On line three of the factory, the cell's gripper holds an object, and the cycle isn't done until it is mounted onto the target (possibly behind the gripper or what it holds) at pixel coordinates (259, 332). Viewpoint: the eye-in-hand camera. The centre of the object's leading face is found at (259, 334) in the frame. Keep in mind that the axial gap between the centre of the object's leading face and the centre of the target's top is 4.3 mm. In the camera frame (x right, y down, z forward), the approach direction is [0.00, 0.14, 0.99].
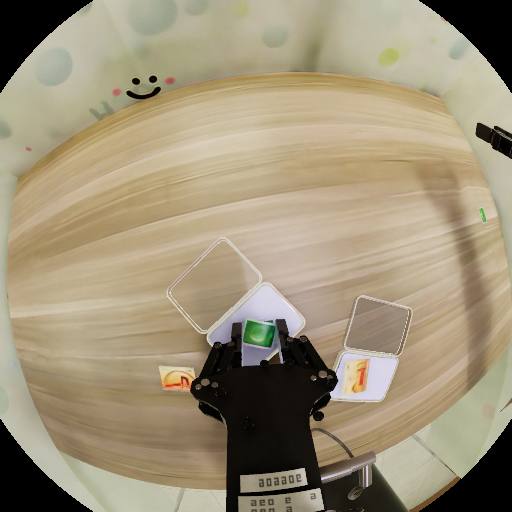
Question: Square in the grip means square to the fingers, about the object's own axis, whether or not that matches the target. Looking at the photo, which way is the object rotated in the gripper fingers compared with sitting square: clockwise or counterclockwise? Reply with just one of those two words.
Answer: clockwise
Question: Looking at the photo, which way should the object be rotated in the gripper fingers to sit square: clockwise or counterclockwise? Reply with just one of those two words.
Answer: counterclockwise
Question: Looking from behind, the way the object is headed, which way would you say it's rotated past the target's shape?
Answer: Clockwise.
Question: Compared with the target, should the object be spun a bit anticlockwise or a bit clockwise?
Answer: anticlockwise
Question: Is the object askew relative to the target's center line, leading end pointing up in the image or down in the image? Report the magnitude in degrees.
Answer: Can't tell exactly from this view: probably between 15° up and 17° down. A closer look or another angle would help.
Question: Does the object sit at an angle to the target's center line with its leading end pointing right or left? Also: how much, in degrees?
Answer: Unclear from this view: probably between 11° left and 21° right. I'd look again from closer, or from another side.
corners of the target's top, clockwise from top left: (241, 321), (274, 317), (277, 343), (244, 347)
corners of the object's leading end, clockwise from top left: (245, 317), (278, 324), (272, 350), (239, 343)
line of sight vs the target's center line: 13°
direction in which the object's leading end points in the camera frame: [-0.01, 0.16, 0.99]
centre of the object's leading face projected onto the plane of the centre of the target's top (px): (259, 332)
